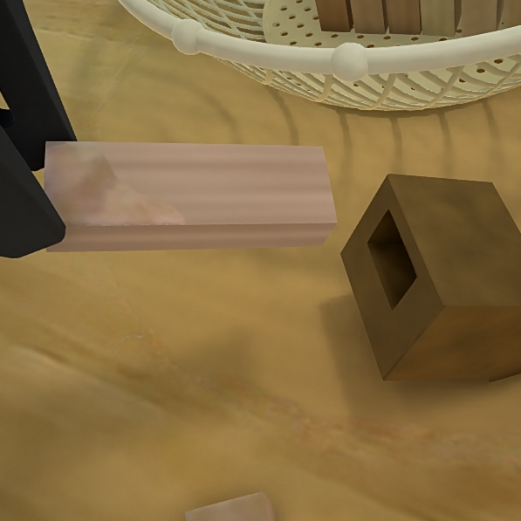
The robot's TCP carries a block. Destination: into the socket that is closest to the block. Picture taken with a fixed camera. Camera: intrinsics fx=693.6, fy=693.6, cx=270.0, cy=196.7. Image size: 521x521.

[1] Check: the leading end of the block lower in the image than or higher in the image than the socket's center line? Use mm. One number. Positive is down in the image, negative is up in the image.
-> -15.2
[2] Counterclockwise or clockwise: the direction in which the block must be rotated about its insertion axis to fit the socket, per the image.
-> counterclockwise
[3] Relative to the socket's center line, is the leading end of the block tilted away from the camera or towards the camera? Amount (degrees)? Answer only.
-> towards, 6°
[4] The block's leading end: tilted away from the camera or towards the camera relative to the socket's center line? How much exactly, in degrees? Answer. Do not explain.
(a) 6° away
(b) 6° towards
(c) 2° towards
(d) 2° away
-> b
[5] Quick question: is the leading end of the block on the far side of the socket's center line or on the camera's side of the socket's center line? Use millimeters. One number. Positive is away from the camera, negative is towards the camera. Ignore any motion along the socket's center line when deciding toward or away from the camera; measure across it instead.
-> -4.6
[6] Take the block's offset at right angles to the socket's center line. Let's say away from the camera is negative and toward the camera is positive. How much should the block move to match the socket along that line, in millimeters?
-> -4.6 mm
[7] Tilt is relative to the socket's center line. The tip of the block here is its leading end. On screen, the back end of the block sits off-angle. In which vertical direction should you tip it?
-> Up
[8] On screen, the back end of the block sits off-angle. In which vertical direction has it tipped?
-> Down
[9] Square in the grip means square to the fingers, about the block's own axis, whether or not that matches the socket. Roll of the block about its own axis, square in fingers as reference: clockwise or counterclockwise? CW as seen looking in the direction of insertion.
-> clockwise
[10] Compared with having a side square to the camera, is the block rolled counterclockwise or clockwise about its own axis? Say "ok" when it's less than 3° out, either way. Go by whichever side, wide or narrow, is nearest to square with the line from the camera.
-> counterclockwise
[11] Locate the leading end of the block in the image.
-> [322, 196]
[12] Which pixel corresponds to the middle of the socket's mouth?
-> [390, 258]
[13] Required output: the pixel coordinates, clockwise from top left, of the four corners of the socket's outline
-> [388, 207], [417, 277], [392, 311], [366, 243]
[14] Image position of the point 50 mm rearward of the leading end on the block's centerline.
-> [118, 196]
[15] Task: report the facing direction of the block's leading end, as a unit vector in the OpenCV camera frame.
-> [0.96, 0.00, 0.27]
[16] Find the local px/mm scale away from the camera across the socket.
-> 2.0
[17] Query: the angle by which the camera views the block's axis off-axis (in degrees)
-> 70°
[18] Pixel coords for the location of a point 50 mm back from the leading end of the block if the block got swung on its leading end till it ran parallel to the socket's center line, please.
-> [121, 182]
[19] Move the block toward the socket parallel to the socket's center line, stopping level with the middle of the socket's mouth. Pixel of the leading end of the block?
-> [402, 201]
